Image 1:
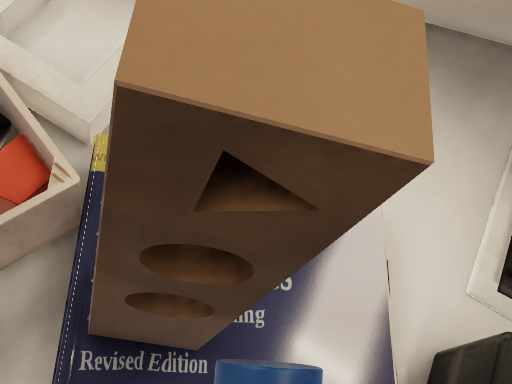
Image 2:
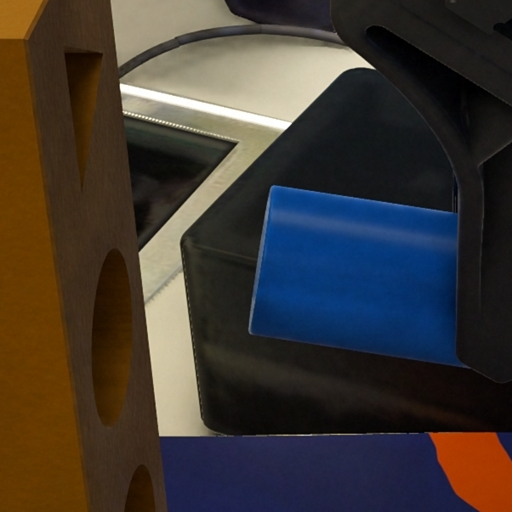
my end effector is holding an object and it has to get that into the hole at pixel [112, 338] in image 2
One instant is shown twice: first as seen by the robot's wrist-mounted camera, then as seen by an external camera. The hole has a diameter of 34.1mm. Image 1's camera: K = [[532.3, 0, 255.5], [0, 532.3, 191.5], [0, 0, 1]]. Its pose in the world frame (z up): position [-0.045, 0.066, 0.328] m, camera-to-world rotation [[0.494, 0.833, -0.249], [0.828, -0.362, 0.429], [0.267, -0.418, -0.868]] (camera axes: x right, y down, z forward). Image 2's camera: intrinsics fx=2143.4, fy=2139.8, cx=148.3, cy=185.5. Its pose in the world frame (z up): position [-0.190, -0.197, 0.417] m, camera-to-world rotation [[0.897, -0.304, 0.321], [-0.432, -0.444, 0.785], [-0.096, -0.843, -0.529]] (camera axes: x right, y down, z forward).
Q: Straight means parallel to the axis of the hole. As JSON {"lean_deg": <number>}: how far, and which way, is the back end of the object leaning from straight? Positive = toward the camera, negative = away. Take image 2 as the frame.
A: {"lean_deg": -11}
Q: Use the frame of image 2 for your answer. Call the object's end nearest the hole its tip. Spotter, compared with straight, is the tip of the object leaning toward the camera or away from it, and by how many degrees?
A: Toward the camera, 11°
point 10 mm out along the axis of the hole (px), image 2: (164, 339)
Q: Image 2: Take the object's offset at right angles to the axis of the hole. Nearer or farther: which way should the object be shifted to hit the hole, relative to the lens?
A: Nearer
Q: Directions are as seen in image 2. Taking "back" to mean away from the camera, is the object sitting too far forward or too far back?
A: too far back
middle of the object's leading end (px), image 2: (259, 259)
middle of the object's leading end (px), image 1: (269, 363)
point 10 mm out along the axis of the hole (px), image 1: (191, 299)
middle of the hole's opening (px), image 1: (196, 265)
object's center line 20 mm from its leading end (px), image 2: (361, 275)
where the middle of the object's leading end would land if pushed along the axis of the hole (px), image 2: (134, 256)
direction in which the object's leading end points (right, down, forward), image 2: [-0.99, -0.15, 0.03]
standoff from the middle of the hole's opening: 25 mm
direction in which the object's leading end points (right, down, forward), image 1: [0.07, -0.97, 0.25]
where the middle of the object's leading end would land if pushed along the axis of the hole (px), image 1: (276, 277)
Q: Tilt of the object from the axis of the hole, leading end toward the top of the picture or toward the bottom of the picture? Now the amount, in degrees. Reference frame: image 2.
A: 7° up
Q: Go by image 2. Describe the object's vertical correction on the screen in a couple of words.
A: Move it down
